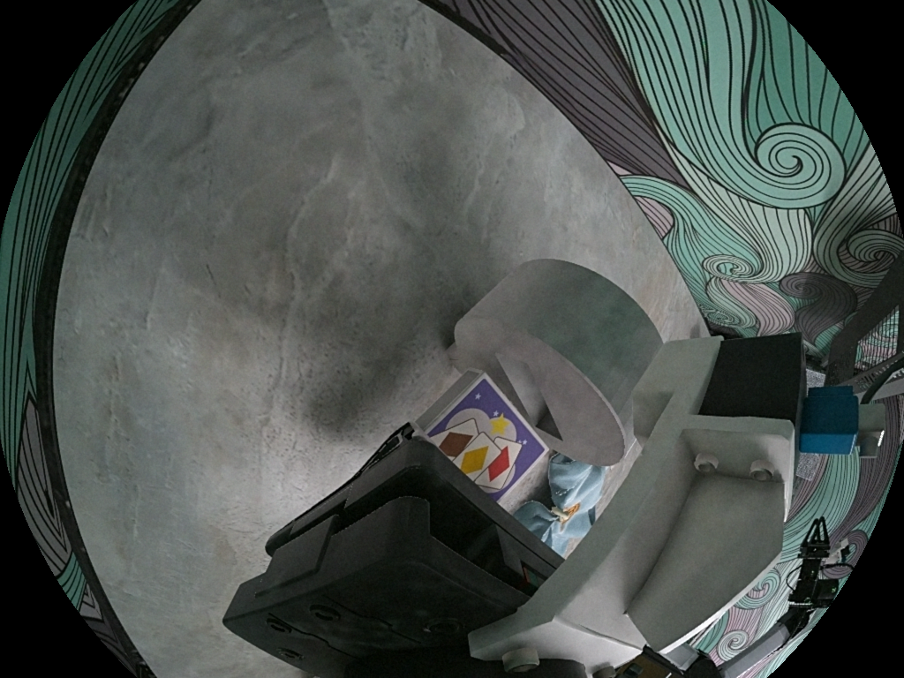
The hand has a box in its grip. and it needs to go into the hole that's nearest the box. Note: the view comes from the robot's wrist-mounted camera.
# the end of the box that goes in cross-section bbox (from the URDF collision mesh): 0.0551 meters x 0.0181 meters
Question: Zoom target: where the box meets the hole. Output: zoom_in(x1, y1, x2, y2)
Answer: zoom_in(420, 300, 600, 480)
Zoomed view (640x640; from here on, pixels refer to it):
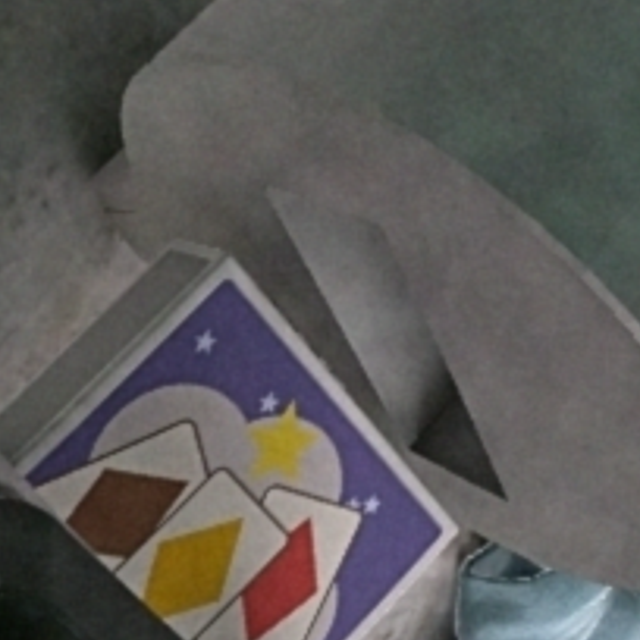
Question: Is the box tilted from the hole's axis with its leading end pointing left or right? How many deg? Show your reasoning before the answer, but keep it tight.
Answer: Leading end at [325, 386]
30 mm back along its center line: [169, 546]
If it were straight, that would be at [176, 550]
The difference has a component of 7.9 px left
At about 7.57 px/mm, that's 7.9 / 7.57 = 1.0 mm
Its tail end leans asin(1.0 / 30) = 2° that way, so its leading end points right
Answer: 2° right
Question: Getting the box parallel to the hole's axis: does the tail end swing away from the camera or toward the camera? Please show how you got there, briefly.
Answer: If it were straight, the box would be seen about 74° from end-on
It's seen about 78° from end-on
Its tail end leans 78 - 74 = 4° away from the camera, so its leading end points toward the camera
Answer: toward
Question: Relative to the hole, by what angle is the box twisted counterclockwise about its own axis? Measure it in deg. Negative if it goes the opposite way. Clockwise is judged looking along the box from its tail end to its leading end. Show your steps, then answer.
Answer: Across its leading end, its midline runs from [202, 240] to [429, 509]
Matched to the hole, that would run from [239, 256] to [391, 486]
So it's rolled about 19° counterclockwise
Answer: 19
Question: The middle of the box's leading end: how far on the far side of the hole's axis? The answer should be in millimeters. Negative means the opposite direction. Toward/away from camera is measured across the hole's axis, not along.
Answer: 14.0
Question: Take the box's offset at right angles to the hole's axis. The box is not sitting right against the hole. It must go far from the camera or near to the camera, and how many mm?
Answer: Near to the camera, by 14.0 mm.
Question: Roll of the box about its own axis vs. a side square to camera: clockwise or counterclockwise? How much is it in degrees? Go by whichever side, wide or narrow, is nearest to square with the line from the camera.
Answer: 29° clockwise
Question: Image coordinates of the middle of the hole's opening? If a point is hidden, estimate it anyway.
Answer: [398, 357]
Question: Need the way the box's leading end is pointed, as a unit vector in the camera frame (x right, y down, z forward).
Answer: [0.71, -0.67, 0.23]
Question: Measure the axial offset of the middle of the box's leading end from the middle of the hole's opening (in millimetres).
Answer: 4.9
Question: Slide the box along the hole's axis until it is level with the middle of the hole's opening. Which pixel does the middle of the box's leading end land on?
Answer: [348, 360]
